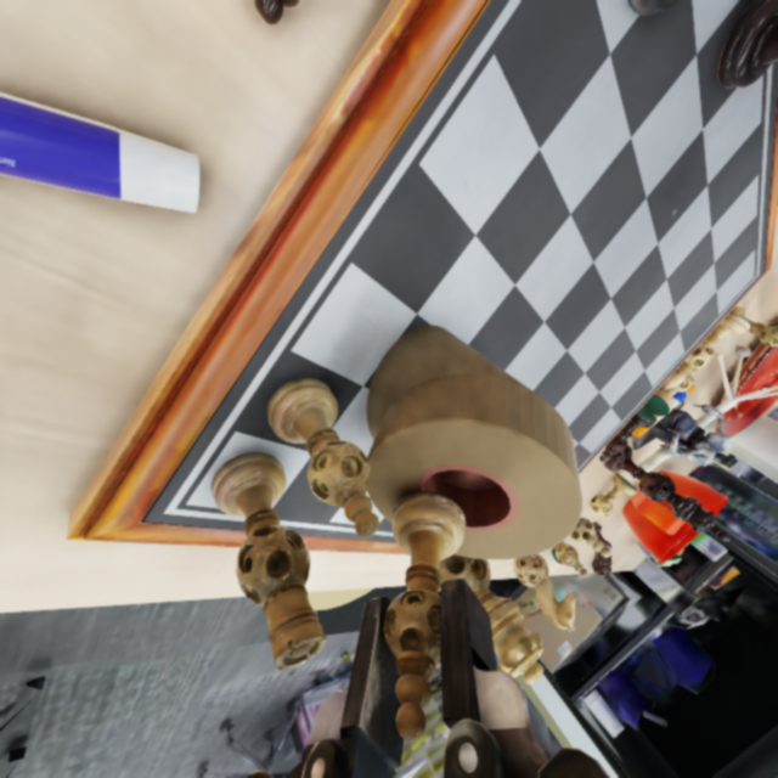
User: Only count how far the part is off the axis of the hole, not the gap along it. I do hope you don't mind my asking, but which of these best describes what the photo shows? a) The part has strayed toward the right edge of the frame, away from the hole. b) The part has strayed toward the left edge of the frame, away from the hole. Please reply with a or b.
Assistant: b
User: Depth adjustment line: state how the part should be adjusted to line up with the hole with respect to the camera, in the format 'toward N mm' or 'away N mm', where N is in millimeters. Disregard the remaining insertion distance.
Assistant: toward 11 mm
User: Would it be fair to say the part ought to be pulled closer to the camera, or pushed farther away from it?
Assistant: pulled
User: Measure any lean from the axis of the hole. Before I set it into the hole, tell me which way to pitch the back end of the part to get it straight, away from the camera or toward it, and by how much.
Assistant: Away from the camera by 8°
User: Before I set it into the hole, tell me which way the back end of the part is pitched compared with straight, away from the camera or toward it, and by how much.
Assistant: Toward the camera by 8°
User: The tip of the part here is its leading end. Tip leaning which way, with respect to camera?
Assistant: Away from the camera.
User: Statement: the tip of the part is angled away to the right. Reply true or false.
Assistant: false
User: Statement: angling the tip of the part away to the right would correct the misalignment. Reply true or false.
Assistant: true
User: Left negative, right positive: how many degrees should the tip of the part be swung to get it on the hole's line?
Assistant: 6°
